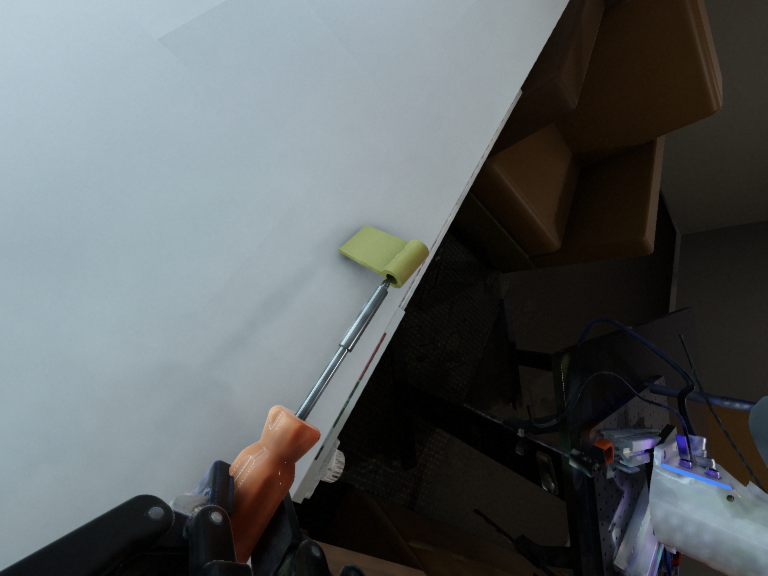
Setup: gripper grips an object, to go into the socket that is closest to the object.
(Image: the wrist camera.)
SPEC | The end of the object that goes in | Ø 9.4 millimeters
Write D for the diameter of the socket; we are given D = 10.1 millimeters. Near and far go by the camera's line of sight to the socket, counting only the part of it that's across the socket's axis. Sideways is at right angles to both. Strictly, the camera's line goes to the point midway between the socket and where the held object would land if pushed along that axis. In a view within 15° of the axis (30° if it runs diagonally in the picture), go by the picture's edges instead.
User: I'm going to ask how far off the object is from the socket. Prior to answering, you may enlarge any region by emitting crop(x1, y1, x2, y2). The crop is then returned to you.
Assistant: crop(320, 240, 420, 340)
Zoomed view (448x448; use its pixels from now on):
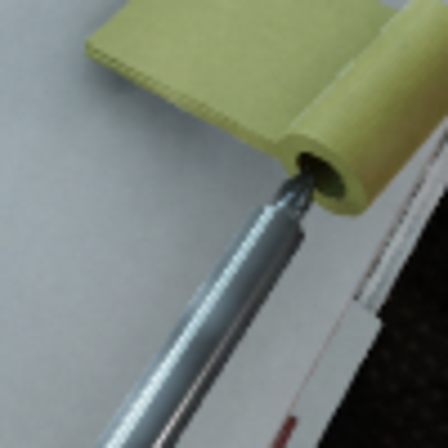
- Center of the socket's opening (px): x=321, y=176
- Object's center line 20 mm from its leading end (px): x=250, y=266
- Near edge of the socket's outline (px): x=331, y=165
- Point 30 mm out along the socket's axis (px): x=200, y=308
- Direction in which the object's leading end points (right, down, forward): [0.48, -0.75, 0.45]
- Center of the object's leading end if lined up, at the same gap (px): x=320, y=176
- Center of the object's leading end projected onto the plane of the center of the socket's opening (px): x=313, y=168
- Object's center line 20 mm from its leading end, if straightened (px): x=234, y=255

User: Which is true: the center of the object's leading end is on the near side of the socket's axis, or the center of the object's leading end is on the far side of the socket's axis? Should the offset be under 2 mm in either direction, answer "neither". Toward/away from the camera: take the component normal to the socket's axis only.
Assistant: neither

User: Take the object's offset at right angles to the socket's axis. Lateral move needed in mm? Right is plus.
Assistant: 2 mm

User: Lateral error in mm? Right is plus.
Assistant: -2 mm

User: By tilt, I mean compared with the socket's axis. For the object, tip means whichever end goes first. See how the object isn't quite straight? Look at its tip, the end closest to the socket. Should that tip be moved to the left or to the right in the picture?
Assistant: Right
